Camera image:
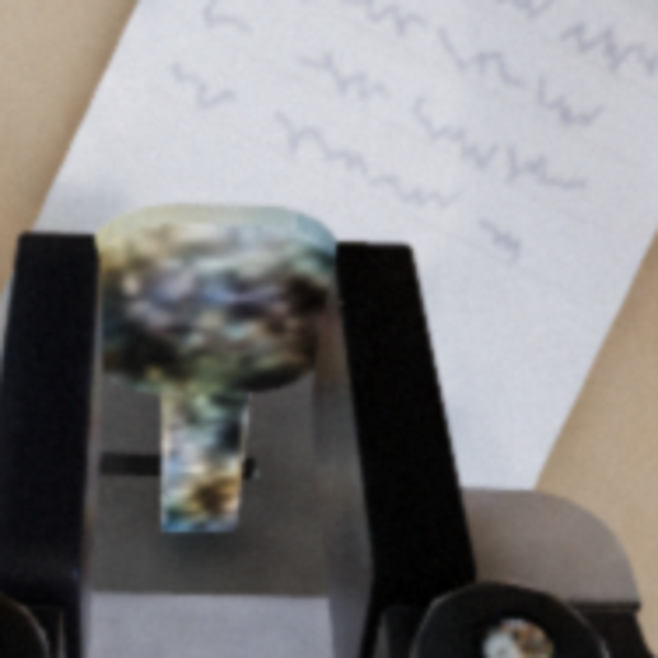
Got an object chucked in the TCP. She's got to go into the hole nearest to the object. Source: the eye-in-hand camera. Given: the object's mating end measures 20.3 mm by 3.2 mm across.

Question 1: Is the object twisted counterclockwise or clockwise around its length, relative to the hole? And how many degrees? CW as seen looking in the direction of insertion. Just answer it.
Counterclockwise, 2 degrees

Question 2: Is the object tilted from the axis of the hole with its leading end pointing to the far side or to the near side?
Far side

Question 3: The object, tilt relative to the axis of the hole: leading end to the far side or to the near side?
Far side

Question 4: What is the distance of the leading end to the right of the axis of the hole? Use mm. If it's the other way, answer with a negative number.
3.8

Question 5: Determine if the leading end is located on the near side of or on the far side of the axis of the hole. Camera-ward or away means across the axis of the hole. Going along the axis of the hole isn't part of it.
Near side

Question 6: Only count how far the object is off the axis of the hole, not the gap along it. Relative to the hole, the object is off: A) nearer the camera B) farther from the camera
A

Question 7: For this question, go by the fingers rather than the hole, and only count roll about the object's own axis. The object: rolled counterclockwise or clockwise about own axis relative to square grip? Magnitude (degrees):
Counterclockwise, 2 degrees

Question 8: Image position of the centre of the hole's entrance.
[169, 465]

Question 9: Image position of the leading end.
[198, 519]

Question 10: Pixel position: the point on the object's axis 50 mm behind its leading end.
[219, 243]

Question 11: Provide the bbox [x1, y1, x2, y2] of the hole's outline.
[79, 451, 257, 479]

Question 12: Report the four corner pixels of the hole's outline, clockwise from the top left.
[82, 451], [255, 457], [257, 479], [79, 473]

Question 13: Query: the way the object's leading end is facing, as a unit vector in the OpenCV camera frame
[-0.08, 0.60, 0.80]

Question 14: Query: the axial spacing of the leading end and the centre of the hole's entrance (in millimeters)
1.2 mm

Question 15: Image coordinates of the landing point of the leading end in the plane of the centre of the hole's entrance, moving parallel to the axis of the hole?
[197, 527]

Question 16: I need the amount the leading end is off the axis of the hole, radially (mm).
11.9 mm
